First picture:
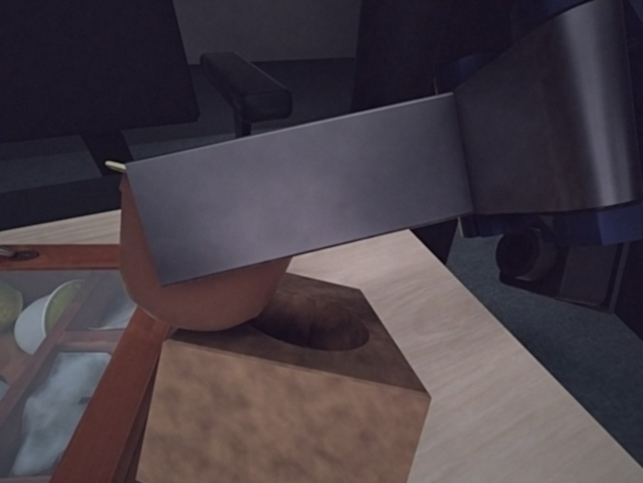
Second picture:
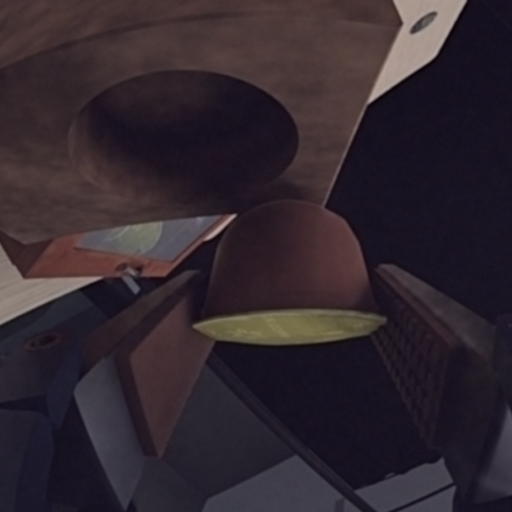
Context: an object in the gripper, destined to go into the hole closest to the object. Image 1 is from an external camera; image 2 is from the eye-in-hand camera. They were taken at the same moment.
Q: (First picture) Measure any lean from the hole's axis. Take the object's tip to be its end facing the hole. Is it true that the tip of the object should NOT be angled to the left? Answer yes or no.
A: yes
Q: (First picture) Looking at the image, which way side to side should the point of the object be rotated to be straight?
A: Right
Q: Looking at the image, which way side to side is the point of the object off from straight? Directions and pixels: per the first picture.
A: Left
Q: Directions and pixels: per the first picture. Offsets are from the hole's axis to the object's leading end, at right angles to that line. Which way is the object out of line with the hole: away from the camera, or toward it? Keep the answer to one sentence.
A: It is out of line toward the camera.
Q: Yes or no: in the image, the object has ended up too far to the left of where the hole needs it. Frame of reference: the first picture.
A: Yes
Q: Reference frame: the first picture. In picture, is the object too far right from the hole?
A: No
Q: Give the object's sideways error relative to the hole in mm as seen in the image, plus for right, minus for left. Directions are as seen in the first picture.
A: -34.3 mm
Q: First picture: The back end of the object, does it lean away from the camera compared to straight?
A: Yes
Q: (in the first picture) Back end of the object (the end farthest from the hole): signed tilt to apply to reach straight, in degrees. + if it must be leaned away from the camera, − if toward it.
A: -3°
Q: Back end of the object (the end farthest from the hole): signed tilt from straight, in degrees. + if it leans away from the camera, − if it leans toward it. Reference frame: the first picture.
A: 3°
